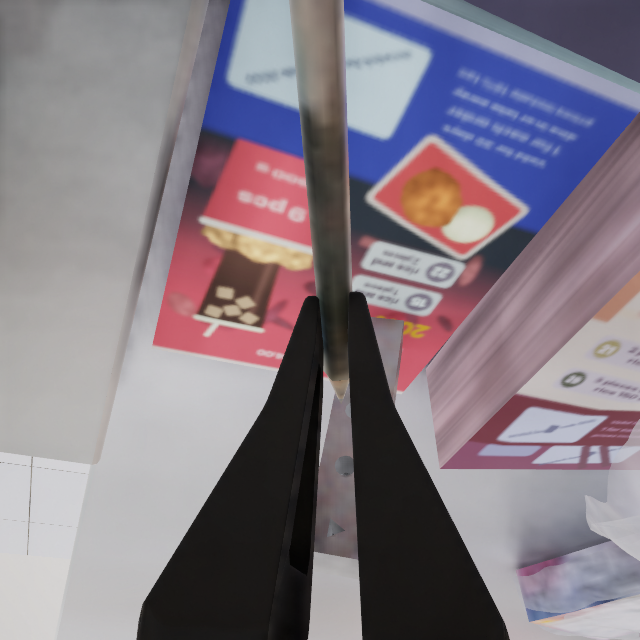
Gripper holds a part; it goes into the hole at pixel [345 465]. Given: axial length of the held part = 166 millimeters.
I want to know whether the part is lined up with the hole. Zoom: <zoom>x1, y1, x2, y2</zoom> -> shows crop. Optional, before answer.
<zoom>260, 350, 430, 520</zoom>
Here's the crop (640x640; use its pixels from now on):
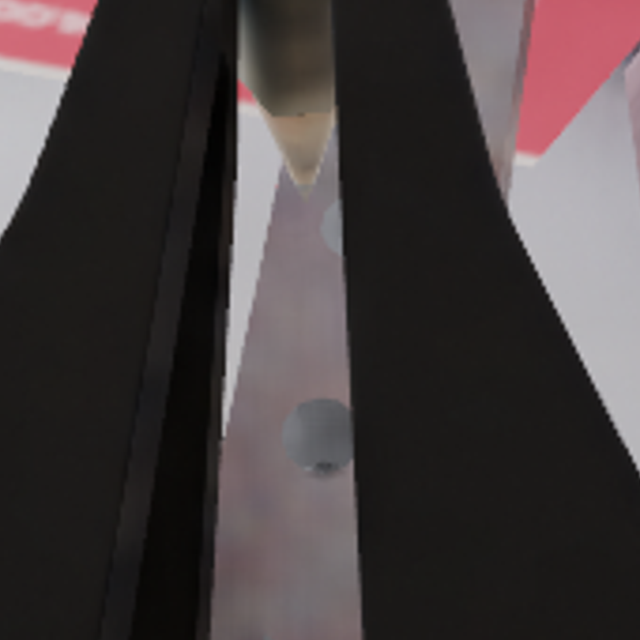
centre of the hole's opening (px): (321, 435)
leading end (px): (305, 204)
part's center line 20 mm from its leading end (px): (295, 38)
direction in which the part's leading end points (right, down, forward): [0.06, 0.68, 0.73]
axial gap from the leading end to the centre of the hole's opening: 19.2 mm
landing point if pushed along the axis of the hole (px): (314, 323)
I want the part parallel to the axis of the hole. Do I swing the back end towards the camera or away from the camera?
towards
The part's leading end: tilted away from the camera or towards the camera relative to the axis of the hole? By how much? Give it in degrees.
towards, 4°
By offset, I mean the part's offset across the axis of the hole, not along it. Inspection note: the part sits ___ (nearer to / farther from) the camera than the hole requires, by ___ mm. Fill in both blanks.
Farther from, 9.9 mm
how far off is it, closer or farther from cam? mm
farther, 9.9 mm
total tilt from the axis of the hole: 4°
